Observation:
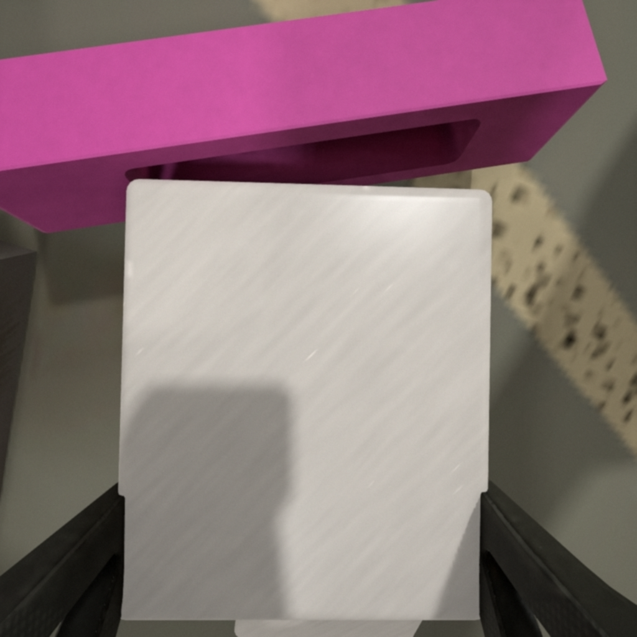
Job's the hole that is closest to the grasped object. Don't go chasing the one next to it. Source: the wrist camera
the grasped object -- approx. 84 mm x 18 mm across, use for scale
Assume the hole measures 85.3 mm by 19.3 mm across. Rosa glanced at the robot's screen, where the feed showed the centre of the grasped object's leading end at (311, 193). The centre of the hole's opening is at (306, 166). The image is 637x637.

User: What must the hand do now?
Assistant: Tilt the grasped object's rear end 11° right and 8° toward the camera, pivoting on its leading end. Shift the grasped object 1.7 mm away from the camera. Then slide it straight in.
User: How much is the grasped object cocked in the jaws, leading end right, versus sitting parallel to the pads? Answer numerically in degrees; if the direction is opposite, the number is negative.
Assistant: +1
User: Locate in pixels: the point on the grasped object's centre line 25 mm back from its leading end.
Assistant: (309, 294)
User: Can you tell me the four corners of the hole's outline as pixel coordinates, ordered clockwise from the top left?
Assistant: (119, 170), (485, 117), (456, 162), (154, 207)
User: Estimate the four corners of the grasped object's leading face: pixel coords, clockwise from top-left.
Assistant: (125, 175), (494, 186), (464, 208), (154, 199)
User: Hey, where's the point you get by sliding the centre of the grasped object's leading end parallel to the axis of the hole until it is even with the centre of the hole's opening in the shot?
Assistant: (306, 162)
